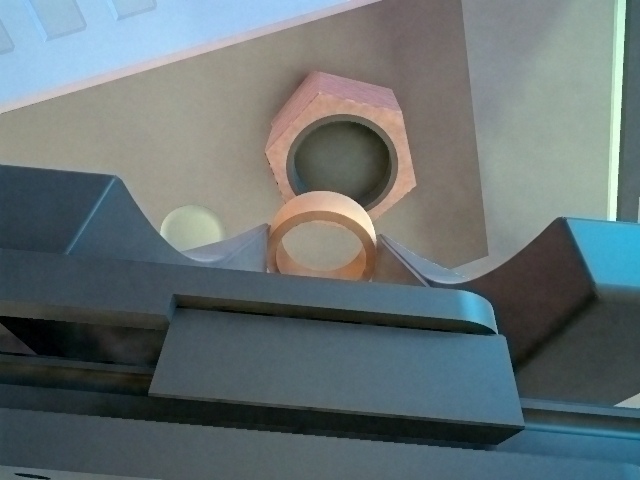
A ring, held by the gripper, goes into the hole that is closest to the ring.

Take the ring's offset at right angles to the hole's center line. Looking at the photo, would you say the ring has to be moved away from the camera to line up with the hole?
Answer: No
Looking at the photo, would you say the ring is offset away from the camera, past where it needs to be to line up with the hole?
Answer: Yes
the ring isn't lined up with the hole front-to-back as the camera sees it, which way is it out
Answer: back, away from the camera
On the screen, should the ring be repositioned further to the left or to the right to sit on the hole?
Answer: It should be repositioned further to the right.
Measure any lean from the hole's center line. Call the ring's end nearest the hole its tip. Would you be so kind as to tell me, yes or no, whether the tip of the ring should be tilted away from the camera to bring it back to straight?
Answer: No
